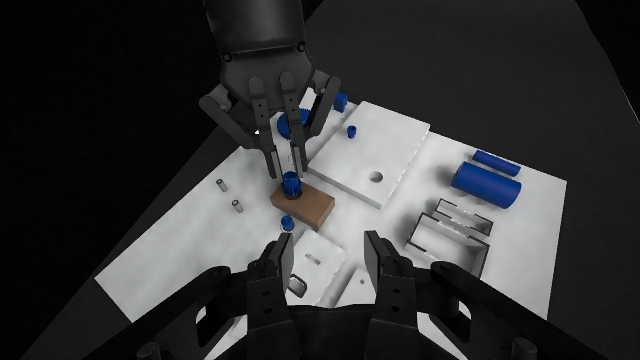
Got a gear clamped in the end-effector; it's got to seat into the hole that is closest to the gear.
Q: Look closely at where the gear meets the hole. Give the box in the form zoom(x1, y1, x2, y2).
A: zoom(250, 140, 350, 240)
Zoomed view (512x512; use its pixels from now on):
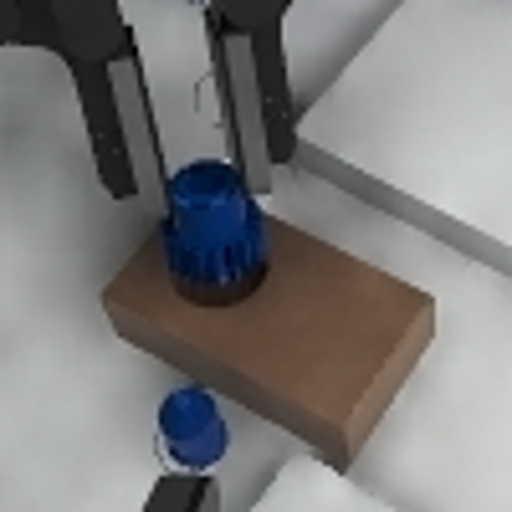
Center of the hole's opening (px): (218, 263)
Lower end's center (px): (215, 251)
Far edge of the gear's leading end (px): (206, 220)
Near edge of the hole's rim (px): (230, 306)
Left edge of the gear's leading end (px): (166, 262)
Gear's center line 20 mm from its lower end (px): (204, 183)
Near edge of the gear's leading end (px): (226, 285)
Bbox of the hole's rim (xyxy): [167, 221, 269, 308]
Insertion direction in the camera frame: [0.06, 0.57, 0.82]
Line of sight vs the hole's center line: 33.4 degrees
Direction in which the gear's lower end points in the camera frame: [0.04, 0.75, 0.66]
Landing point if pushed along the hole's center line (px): (219, 265)
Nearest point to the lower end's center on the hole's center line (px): (214, 250)
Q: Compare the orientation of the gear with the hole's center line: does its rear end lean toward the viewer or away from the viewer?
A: Away
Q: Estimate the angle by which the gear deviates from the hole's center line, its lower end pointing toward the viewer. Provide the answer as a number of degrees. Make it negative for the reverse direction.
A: 12.9
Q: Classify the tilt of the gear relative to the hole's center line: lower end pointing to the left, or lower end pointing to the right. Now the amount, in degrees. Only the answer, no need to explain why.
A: Left, 4.7 degrees
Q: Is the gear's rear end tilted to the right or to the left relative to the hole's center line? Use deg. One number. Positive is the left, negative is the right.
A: -4.7
